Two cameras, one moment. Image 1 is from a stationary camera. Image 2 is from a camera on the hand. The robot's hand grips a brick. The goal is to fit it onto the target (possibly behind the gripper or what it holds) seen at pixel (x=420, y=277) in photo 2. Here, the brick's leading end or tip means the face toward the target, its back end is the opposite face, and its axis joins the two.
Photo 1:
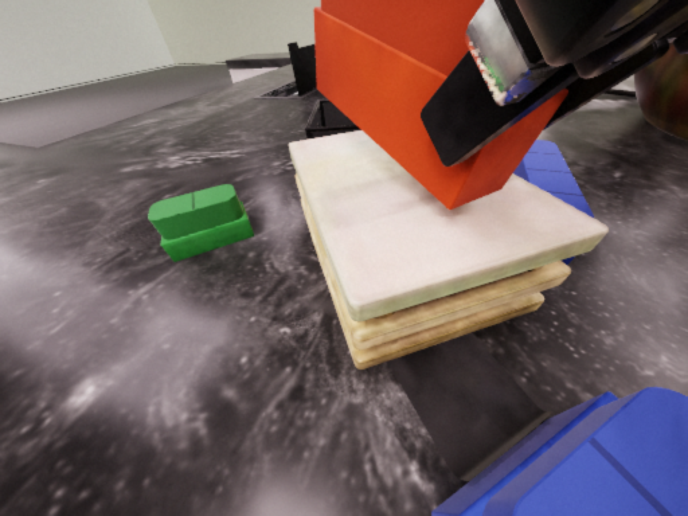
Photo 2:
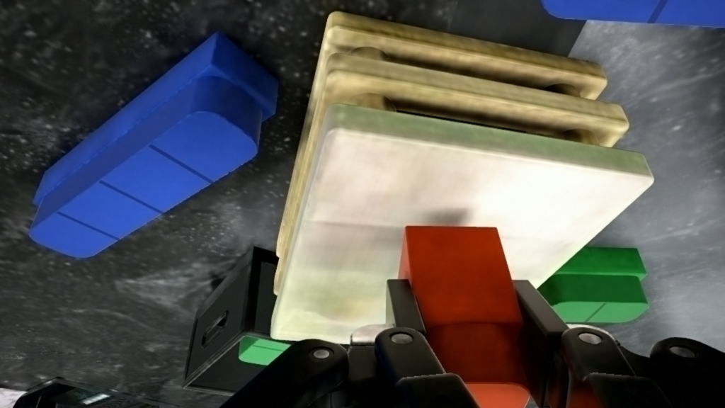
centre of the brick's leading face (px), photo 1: (390, 129)
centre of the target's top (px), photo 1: (398, 171)
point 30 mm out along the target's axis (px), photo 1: (404, 114)
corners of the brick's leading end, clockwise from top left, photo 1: (316, 89), (357, 82), (502, 189), (449, 210)
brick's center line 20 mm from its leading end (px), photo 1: (399, 86)
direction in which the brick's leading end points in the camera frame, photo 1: [-0.04, 0.58, 0.81]
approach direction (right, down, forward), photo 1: [0.07, 0.71, 0.70]
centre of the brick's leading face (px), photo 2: (427, 333)
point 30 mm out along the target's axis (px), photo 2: (427, 346)
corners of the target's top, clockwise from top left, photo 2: (327, 127), (661, 179), (467, 353), (267, 339)
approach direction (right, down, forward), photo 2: [-0.03, -0.81, 0.59]
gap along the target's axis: 21.7 mm
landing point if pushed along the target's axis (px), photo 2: (422, 286)
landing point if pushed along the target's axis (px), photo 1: (388, 167)
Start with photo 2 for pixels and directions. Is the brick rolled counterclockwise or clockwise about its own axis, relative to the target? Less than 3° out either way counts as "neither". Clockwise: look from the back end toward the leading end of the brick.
counterclockwise
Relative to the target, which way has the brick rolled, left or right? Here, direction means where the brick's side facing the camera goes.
left
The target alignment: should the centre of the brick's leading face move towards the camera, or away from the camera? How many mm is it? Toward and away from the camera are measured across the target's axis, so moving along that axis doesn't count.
7.9 mm towards
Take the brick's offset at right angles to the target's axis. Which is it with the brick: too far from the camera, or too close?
Too far from the camera, 7.9 mm.
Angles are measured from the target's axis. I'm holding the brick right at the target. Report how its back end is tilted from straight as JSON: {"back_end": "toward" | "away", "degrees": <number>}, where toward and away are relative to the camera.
{"back_end": "toward", "degrees": 11}
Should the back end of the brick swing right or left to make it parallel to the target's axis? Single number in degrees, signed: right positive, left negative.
-1
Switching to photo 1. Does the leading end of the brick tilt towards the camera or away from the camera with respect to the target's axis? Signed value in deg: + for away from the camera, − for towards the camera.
8
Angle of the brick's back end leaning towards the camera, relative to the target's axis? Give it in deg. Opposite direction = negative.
8
